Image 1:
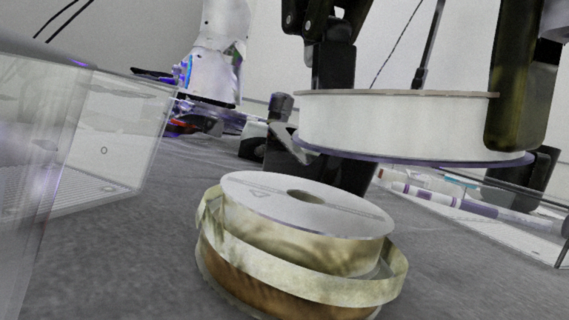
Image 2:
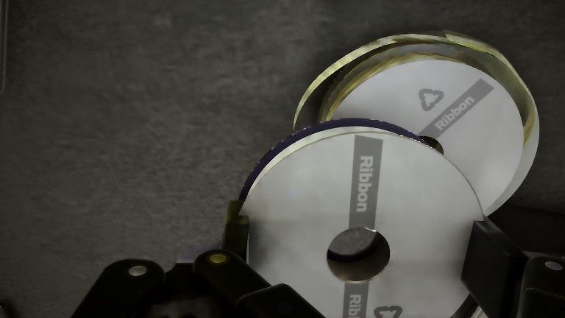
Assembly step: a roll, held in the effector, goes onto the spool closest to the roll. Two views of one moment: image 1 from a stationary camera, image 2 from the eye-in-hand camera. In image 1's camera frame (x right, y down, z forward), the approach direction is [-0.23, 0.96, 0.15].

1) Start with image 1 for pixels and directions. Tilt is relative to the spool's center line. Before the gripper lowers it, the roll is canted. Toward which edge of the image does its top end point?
Left
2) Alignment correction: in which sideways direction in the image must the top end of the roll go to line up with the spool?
Right
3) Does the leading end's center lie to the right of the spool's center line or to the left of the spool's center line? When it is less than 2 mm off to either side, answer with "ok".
right
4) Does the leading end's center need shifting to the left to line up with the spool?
yes
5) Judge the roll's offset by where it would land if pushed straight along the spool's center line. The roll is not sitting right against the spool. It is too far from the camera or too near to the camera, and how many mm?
Too near to the camera, by 12.8 mm.
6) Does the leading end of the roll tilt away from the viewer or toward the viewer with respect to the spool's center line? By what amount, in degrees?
away, 5 degrees
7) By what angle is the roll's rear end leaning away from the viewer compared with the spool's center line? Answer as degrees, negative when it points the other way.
-5
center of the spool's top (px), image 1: (306, 195)
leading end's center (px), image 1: (396, 145)
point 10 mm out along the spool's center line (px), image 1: (311, 176)
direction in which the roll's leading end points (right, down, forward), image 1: [-0.04, 0.98, 0.20]
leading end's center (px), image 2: (347, 228)
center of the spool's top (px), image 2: (419, 157)
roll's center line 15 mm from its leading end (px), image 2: (355, 249)
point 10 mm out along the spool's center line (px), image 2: (425, 170)
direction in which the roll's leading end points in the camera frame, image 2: [-0.04, -0.32, 0.95]
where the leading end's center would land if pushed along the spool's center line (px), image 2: (341, 179)
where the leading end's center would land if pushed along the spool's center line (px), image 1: (372, 224)
